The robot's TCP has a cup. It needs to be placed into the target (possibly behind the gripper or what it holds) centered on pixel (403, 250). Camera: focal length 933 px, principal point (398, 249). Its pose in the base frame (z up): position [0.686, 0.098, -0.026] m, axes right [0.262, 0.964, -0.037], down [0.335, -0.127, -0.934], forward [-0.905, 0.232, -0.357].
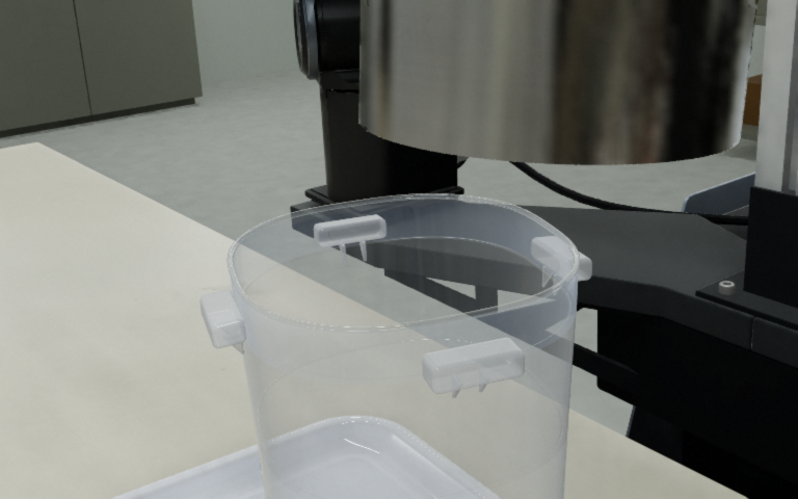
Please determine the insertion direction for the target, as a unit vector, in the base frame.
[0.00, 0.00, -1.00]

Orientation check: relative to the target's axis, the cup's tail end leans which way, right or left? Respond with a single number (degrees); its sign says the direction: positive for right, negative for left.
+3

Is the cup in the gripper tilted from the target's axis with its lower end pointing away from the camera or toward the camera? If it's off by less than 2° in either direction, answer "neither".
Toward

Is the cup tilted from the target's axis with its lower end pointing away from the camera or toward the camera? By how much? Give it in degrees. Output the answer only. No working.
3° toward

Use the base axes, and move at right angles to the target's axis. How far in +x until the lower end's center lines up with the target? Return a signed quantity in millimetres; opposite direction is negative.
-30.3

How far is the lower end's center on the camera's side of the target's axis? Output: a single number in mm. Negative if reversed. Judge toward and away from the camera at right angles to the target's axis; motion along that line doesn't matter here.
+22.0

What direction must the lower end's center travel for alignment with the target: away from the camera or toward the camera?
Away

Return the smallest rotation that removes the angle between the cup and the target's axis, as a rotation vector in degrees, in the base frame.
[4, 2, 0]

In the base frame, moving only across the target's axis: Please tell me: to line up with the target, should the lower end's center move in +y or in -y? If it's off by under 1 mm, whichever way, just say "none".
-y
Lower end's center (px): (544, 122)
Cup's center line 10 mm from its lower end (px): (548, 68)
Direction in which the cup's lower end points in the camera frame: [-0.02, 0.95, 0.31]
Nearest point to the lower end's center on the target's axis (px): (397, 101)
